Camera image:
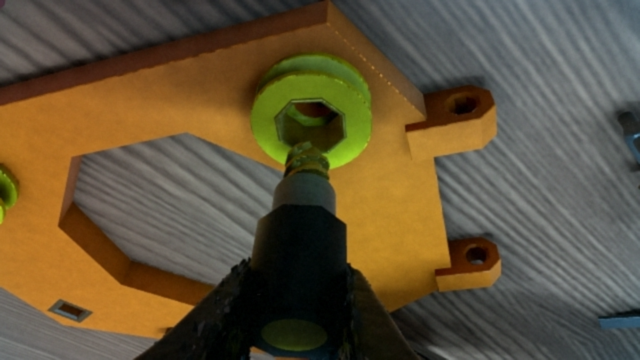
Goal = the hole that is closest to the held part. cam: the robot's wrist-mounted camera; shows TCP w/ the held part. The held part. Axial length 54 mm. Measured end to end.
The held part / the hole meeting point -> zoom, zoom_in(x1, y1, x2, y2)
zoom_in(220, 50, 490, 320)
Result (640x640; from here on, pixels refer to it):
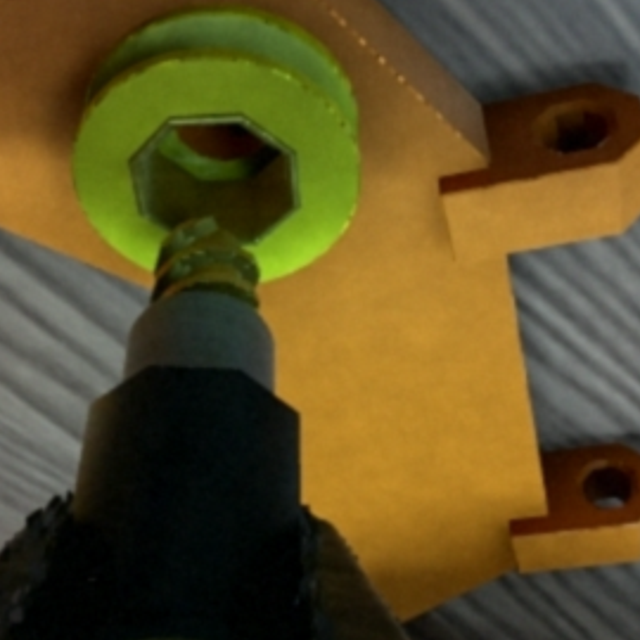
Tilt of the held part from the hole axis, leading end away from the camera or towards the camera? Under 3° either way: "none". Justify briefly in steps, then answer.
If it were straight, the held part would be seen about 42° from end-on
It's seen about 41° from end-on
Its back end leans 42 - 41 = 1° towards the camera, so its leading end points away from the camera
Answer: none
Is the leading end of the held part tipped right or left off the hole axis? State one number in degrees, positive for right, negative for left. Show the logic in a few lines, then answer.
Leading end at (208, 250)
30 mm back along its center line: (193, 452)
If it were straight, that would be at (187, 454)
The difference has a component of 5.3 px right
At about 10.13 px/mm, that's 5.3 / 10.13 = 0.5 mm
Its back end leans asin(0.5 / 30) = 1° that way, so its leading end points left
Answer: -1
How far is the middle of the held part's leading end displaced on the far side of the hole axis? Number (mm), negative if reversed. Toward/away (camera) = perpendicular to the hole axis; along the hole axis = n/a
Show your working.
Leading end at (208, 250), hole at (215, 186)
Gap along the axis ≈ 4.6 mm
Pushed straight in, it lands at (211, 225)
Its miss has a component of 39.8 px away from the camera
Scale that way ≈ 6.44 px/mm
Offset = 39.8 / 6.44 = 6.2 mm
Answer: +6.2
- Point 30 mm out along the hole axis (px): (194, 378)
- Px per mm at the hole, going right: 8.5
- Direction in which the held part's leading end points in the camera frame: [0.03, -0.70, 0.71]
